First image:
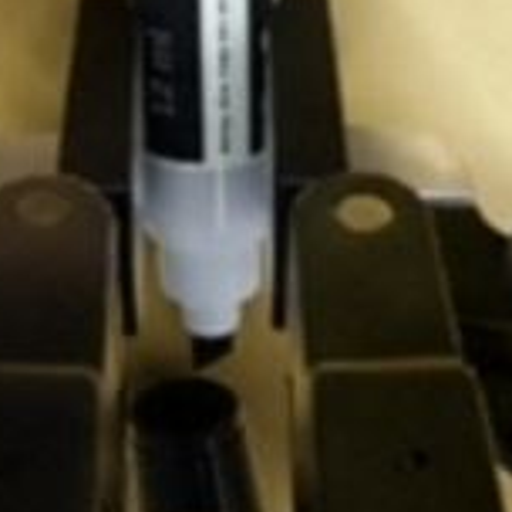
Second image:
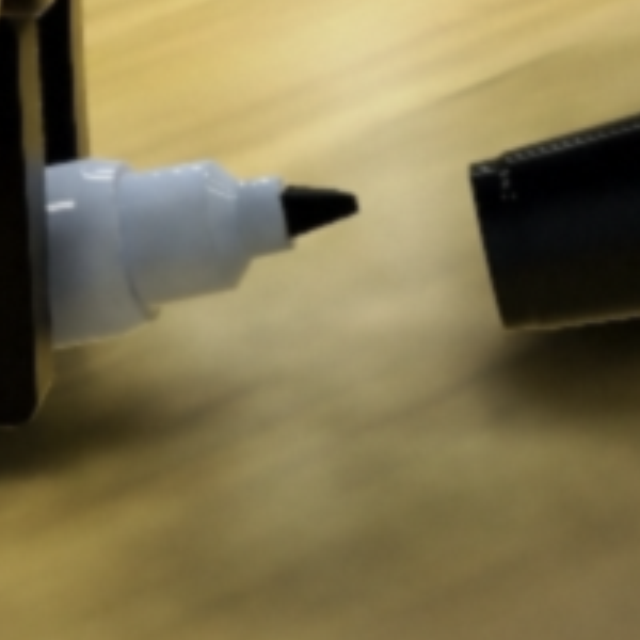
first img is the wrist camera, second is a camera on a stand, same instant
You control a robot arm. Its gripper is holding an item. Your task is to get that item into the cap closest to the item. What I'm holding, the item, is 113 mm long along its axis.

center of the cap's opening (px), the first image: (182, 406)
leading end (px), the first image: (206, 367)
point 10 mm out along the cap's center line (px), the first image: (173, 347)
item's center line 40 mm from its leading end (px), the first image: (196, 77)
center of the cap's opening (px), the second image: (485, 248)
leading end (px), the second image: (359, 200)
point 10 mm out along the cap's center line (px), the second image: (374, 272)
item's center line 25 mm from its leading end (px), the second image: (92, 251)
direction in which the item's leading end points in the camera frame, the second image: [0.97, -0.19, -0.16]
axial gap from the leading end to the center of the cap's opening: 10.1 mm
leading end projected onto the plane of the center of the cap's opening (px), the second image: (470, 176)
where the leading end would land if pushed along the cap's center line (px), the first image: (215, 428)
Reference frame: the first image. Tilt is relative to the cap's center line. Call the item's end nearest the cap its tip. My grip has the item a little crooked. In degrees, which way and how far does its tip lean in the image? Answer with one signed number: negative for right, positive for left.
5°
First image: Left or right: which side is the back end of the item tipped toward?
Right
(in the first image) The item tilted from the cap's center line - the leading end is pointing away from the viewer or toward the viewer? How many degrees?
0°
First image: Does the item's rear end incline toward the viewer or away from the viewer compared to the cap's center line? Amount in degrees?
0°
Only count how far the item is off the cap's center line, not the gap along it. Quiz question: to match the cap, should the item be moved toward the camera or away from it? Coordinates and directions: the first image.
Away from it
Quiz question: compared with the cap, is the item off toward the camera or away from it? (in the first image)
Toward it
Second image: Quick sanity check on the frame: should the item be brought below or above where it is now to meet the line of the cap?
Below
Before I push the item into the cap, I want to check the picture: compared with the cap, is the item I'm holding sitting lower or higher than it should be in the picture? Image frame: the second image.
higher
